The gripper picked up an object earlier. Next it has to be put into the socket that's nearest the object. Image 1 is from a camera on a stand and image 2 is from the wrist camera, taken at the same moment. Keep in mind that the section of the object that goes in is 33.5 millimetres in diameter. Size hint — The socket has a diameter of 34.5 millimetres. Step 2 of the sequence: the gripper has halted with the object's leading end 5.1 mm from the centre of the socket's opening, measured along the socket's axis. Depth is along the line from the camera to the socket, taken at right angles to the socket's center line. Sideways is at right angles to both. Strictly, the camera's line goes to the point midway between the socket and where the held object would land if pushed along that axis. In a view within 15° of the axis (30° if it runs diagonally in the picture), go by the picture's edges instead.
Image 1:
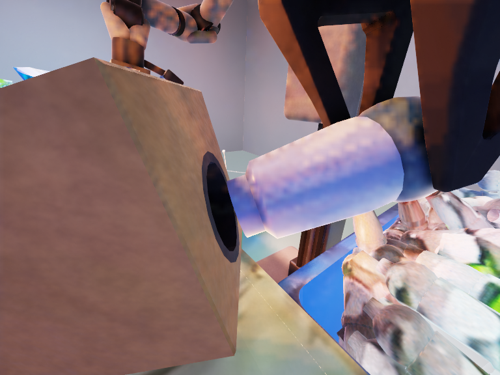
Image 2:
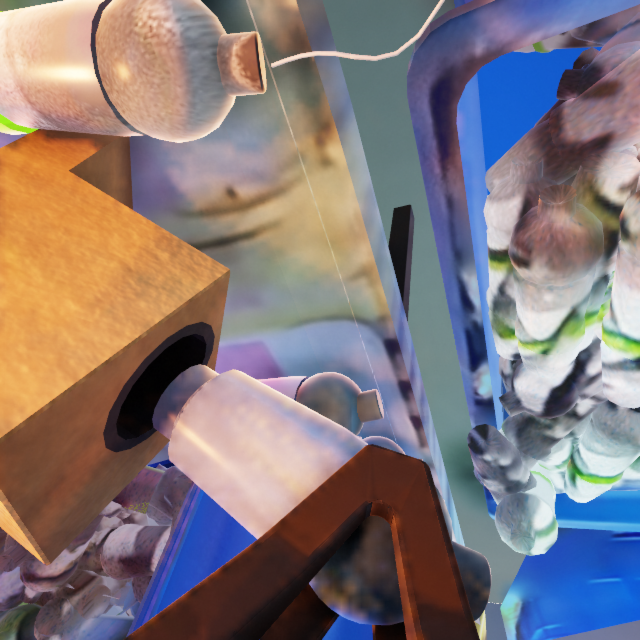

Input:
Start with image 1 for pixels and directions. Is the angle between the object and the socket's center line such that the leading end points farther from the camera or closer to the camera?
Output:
closer
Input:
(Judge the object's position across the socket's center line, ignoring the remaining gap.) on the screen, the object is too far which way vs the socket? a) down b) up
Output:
a
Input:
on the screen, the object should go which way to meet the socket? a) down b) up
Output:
b
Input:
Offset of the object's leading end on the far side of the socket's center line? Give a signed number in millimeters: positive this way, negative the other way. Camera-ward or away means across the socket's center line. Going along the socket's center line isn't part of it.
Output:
-1.9
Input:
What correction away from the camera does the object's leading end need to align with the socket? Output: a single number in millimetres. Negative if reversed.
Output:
1.9
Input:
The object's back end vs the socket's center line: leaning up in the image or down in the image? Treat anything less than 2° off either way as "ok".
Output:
up
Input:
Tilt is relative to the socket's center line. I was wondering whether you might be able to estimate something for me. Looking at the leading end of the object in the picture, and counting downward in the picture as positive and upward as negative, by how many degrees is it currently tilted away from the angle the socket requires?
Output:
+6°
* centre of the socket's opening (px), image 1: (223, 205)
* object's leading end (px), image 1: (237, 208)
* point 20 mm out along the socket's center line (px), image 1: (275, 192)
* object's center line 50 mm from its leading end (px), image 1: (364, 162)
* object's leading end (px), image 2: (183, 398)
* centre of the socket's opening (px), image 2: (165, 386)
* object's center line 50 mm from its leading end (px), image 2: (330, 501)
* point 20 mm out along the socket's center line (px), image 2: (222, 425)
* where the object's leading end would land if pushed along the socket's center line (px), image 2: (169, 388)
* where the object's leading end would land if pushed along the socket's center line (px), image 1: (224, 211)
